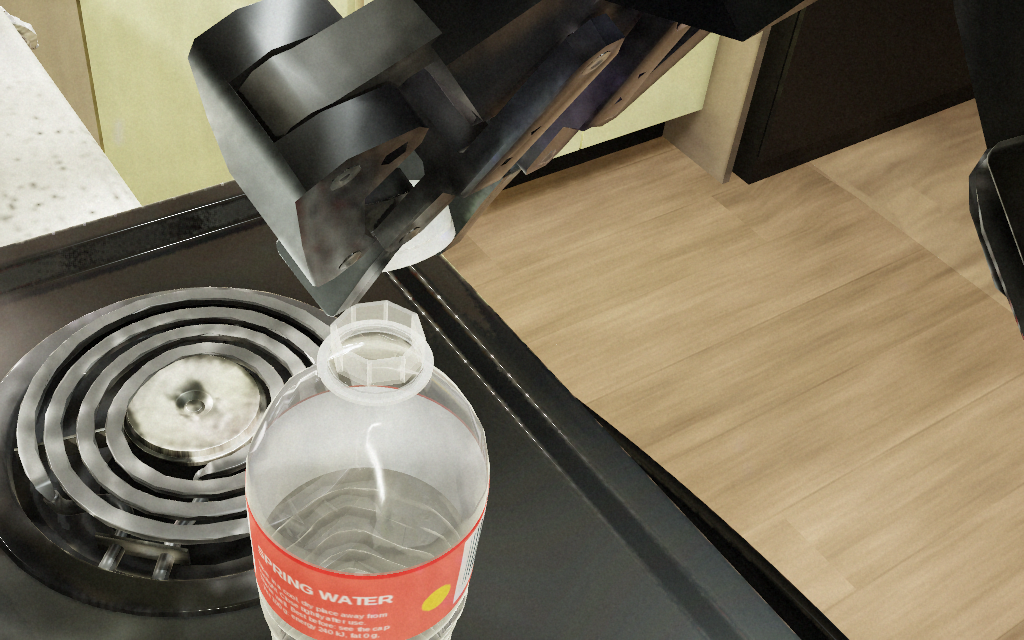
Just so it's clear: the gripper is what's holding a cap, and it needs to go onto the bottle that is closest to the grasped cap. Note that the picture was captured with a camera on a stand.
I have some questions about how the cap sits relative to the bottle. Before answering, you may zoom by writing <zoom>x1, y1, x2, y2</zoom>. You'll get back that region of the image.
<zoom>280, 130, 530, 380</zoom>
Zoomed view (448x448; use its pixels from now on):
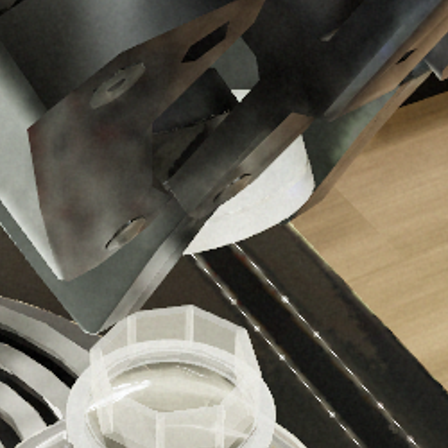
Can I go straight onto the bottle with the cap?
No. Tilt the cap's back end 18° right and 20° towards the camera, pivoting on its leading end. Shift the cap 3.6 mm left. Then guide it straight on.
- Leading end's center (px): (208, 211)
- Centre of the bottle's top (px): (176, 360)
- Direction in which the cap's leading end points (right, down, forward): [0.24, 0.88, 0.41]
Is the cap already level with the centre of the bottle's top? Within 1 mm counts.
No
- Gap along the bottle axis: 26.5 mm
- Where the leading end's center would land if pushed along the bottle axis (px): (202, 362)
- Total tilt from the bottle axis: 26°
